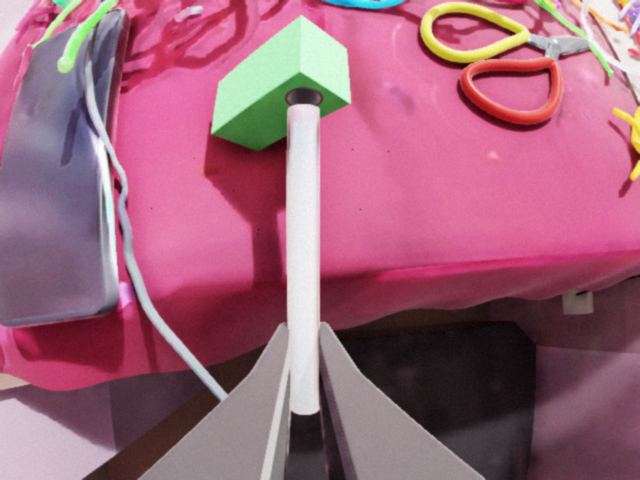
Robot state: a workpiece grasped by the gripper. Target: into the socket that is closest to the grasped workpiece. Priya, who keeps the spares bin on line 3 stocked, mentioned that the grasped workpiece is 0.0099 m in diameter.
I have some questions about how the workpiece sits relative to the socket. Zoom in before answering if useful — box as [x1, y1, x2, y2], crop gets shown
[210, 50, 390, 230]
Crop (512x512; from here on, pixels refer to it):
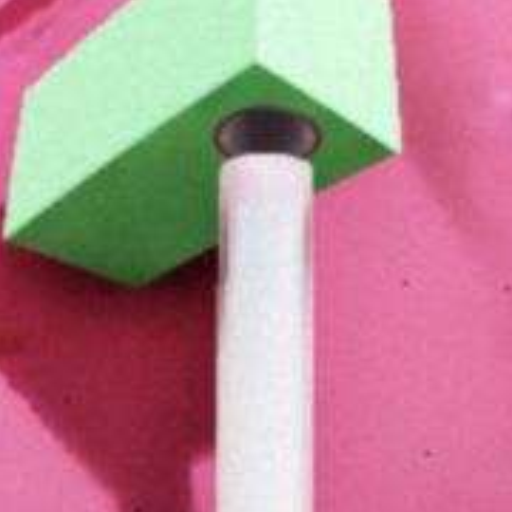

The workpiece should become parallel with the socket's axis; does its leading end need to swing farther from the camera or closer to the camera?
Farther

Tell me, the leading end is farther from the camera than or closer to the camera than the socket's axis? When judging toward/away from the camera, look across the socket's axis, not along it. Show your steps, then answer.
Leading end at (266, 169), socket at (267, 138)
Gap along the axis ≈ 5.6 mm
Pushed straight in, it lands at (266, 129)
Its miss has a component of 8.8 px closer to the camera
Scale that way ≈ 5.08 px/mm
Offset = 8.8 / 5.08 = 1.7 mm
Answer: Closer

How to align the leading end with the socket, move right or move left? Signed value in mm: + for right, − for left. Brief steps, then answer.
Leading end at (266, 169), socket at (267, 138)
Gap along the axis ≈ 5.6 mm
Pushed straight in, it lands at (266, 129)
Its miss has a component of 0.8 px left
Scale that way ≈ 8.85 px/mm
Offset = 0.8 / 8.85 = 0.1 mm
Answer: 0.1

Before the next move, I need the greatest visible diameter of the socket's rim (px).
93 px

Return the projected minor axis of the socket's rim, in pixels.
53 px

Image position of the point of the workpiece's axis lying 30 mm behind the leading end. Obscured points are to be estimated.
(264, 439)

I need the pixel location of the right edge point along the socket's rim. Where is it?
(314, 138)

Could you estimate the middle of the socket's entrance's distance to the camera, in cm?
11.1 cm

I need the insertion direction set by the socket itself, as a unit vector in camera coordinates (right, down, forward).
[-0.01, -0.98, 0.20]

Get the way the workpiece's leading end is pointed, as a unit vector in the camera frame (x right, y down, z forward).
[0.00, -1.00, -0.04]

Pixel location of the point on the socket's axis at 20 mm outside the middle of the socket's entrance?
(266, 291)
